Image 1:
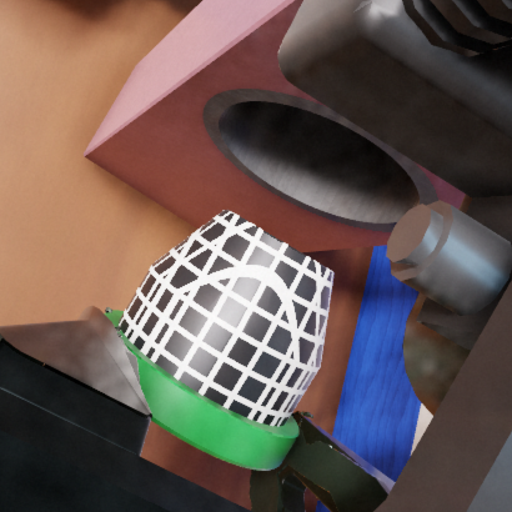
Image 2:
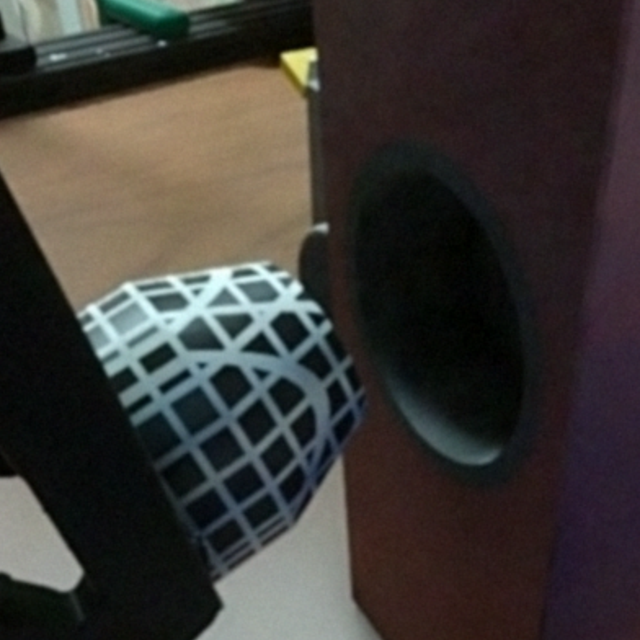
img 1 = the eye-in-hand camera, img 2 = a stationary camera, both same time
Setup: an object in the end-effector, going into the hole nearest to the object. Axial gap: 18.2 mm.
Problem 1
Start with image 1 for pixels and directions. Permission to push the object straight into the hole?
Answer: Not yet. Swing the object's tail end 4° to the right and 17° toward the viewer, pivoting on its leading end. Move the object 2.5 mm away from the viewer. Then slide it straight in.

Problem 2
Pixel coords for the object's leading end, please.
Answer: (279, 240)

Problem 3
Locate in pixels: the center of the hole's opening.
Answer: (314, 166)

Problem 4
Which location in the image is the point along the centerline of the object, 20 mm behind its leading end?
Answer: (227, 326)

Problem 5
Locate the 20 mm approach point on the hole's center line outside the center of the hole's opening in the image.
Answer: (272, 250)

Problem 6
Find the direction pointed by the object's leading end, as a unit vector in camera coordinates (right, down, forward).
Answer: [0.51, -0.86, -0.06]

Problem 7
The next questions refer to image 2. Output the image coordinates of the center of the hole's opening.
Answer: (428, 321)

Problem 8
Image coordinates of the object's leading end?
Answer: (314, 340)

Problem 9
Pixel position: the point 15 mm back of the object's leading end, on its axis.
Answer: (223, 400)

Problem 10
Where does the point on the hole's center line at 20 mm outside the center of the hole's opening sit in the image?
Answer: (306, 361)

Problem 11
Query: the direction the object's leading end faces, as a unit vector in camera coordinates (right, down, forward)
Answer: [0.80, -0.56, 0.22]

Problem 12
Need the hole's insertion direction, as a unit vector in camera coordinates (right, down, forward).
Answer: [0.87, -0.32, 0.37]

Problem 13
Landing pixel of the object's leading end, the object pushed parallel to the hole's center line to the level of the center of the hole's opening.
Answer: (425, 305)

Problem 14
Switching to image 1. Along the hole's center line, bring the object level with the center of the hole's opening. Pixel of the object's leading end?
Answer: (318, 163)

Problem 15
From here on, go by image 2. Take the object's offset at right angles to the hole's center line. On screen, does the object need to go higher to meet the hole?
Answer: No

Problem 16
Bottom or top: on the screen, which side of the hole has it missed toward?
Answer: top

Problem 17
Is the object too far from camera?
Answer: No

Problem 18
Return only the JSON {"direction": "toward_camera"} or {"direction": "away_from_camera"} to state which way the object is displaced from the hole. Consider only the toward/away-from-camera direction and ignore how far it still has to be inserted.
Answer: {"direction": "toward_camera"}
